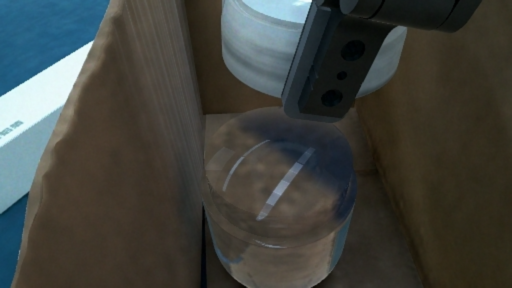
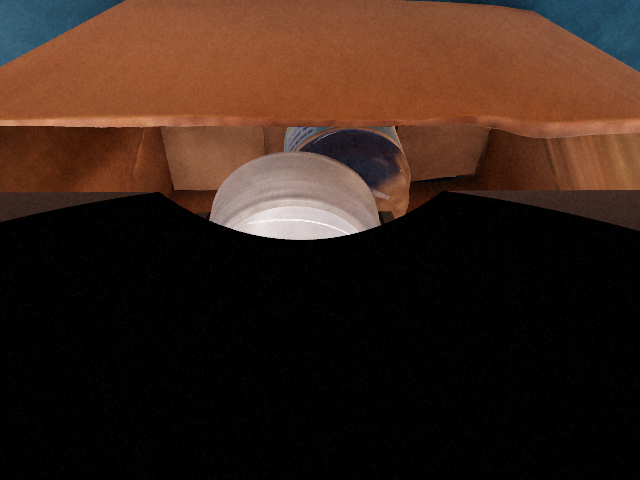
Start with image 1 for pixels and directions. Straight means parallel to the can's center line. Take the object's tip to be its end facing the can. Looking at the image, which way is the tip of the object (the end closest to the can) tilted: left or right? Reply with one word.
left
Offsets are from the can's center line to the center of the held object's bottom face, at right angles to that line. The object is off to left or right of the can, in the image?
Right
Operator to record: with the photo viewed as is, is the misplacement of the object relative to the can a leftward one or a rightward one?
Rightward
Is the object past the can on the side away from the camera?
Yes
